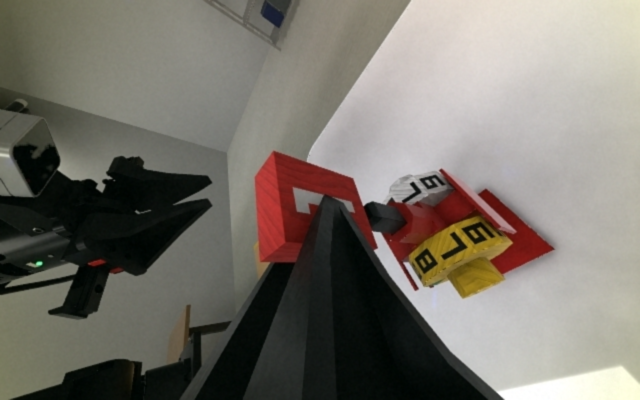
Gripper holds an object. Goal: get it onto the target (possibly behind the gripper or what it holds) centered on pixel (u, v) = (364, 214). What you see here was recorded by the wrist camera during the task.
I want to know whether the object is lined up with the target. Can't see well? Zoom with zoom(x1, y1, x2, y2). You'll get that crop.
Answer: zoom(290, 150, 400, 260)
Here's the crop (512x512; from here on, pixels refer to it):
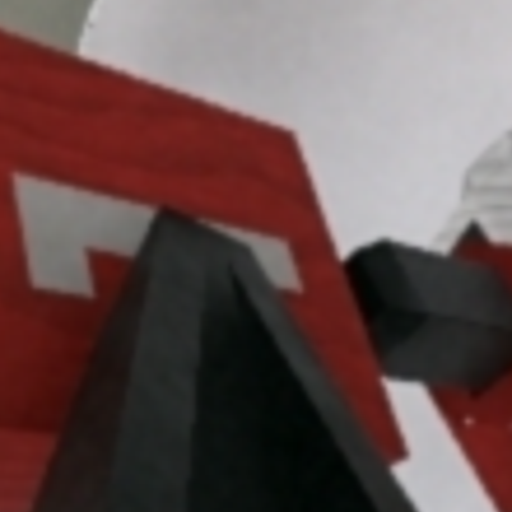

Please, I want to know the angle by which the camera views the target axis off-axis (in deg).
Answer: 41

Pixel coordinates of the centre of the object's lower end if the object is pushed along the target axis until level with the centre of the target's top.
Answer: (329, 326)

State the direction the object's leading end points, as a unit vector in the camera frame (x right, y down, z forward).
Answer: [0.77, 0.18, 0.61]

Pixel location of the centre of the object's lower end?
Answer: (286, 319)

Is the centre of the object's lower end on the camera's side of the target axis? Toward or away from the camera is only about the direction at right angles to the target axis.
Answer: no

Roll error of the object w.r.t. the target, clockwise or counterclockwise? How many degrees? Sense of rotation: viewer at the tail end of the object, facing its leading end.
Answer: 6° clockwise

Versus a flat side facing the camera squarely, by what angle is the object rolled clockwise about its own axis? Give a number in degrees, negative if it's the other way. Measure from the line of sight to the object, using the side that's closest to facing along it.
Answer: -35

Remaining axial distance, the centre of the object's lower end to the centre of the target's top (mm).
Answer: 7.2 mm

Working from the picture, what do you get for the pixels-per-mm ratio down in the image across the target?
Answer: 8.6
